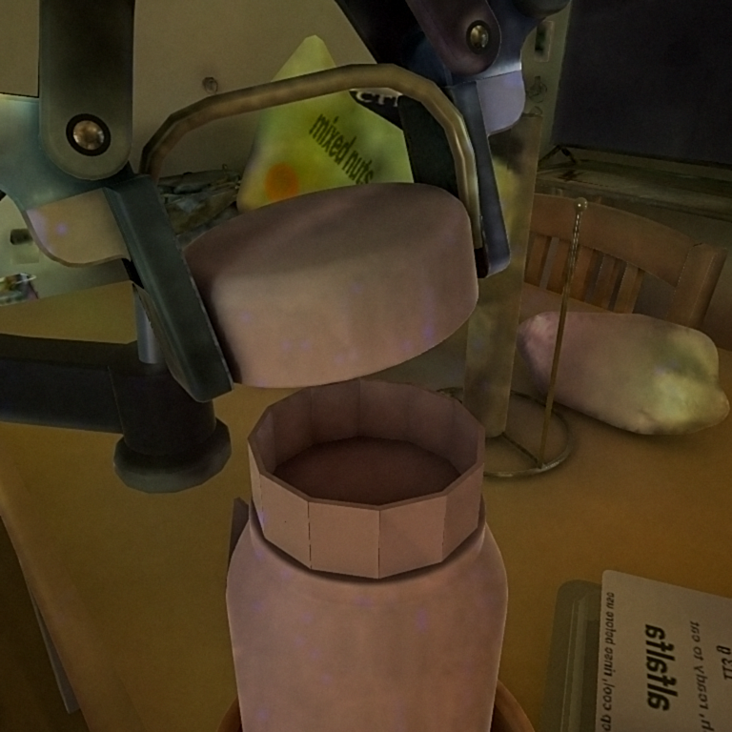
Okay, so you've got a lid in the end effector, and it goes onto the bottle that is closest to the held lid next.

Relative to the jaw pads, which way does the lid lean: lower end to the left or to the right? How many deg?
0 degrees

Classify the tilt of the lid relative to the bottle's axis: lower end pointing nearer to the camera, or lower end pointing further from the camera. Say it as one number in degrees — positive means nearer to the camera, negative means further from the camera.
-2

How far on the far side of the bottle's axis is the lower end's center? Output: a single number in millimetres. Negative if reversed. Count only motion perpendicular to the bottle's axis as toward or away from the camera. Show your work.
Lower end at (336, 313), bottle at (367, 433)
Gap along the axis ≈ 27.3 mm
Pushed straight on, it lands at (338, 423)
Its miss has a component of 9.7 px further from the camera
Scale that way ≈ 2.37 px/mm
Offset = 9.7 / 2.37 = 4.1 mm
So: 4.1

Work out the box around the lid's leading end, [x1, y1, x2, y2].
[197, 258, 478, 390]

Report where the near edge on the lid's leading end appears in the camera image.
(334, 384)

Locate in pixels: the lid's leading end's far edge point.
(337, 264)

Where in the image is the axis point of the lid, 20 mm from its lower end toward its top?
(314, 221)

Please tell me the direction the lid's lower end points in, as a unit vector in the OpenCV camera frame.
[0.19, 0.86, 0.48]

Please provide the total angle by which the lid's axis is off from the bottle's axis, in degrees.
12
